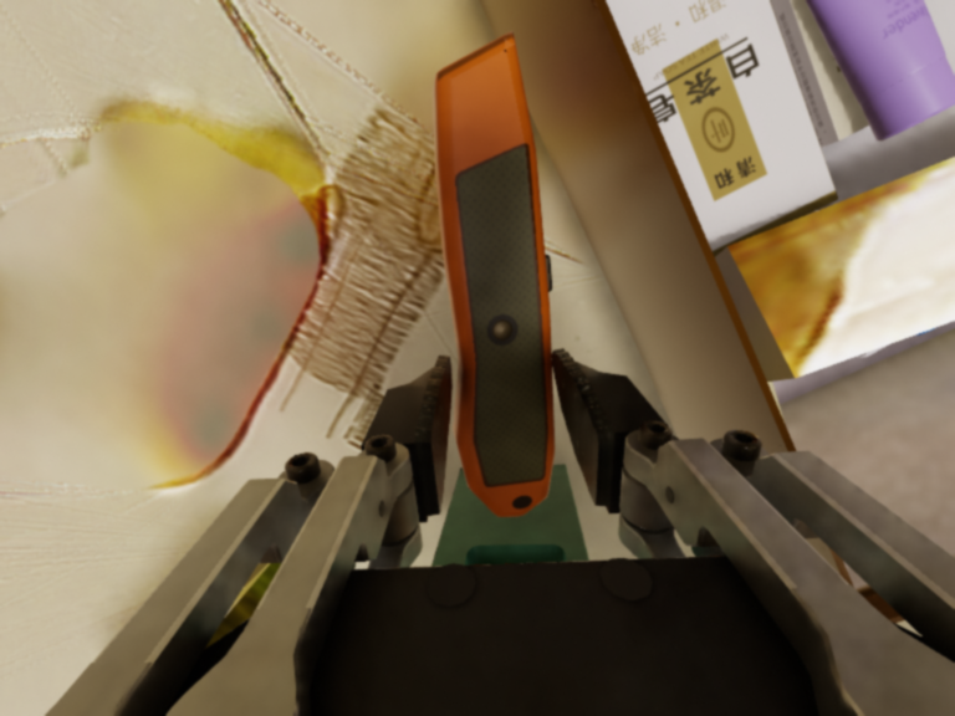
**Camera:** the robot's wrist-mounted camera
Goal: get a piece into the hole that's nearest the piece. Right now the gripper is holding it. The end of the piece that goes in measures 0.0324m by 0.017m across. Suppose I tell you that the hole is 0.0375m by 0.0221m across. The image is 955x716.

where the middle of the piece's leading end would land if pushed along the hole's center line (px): [515, 553]
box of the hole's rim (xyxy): [462, 544, 568, 586]
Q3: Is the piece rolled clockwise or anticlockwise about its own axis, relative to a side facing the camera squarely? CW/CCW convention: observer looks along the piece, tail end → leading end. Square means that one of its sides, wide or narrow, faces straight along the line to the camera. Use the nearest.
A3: anticlockwise
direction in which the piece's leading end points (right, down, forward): [0.10, 0.95, 0.29]
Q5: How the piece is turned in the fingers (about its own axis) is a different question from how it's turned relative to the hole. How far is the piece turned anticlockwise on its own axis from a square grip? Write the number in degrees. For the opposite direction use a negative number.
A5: 10
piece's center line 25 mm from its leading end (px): [506, 447]
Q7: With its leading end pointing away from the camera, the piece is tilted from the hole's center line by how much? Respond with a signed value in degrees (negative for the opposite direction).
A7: 6
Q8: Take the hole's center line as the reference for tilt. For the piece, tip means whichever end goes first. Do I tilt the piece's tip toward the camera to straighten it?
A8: Yes.
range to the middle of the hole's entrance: 17.0 cm
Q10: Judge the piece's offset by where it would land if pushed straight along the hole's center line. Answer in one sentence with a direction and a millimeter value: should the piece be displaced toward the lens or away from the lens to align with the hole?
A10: It should be displaced 6 mm toward the lens.
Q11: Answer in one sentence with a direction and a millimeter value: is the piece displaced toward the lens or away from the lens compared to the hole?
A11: It is displaced 6 mm away from the lens.
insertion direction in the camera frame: [0.09, 0.98, 0.20]
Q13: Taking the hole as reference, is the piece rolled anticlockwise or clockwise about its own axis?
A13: anticlockwise
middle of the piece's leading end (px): [511, 507]
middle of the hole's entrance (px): [515, 564]
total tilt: 6°
